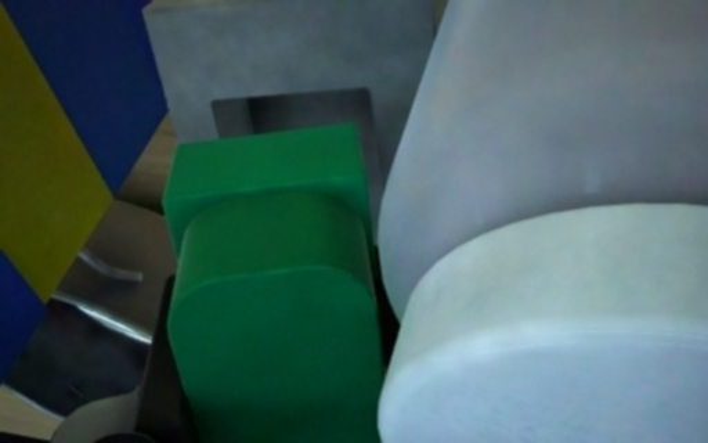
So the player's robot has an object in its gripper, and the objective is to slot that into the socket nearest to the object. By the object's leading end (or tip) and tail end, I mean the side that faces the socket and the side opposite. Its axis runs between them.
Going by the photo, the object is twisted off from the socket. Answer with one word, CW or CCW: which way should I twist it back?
CCW
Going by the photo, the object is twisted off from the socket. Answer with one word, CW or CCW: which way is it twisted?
CW
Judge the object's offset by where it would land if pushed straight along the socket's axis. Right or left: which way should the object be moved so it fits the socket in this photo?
right
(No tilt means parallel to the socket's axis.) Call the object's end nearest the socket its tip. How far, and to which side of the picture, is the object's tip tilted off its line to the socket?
12° to the left
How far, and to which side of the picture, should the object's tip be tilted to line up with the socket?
12° to the right
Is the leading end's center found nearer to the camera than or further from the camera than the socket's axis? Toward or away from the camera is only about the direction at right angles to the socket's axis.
Nearer
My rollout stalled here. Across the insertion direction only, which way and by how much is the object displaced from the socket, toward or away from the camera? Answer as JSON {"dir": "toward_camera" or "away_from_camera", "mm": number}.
{"dir": "toward_camera", "mm": 3.6}
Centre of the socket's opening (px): (314,232)
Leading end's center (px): (292,282)
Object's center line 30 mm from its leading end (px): (294,393)
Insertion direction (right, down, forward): [0.13, -0.51, 0.85]
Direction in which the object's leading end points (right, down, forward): [-0.08, -0.52, 0.85]
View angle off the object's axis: 36°
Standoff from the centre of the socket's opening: 24.6 mm
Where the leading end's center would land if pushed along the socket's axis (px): (314,217)
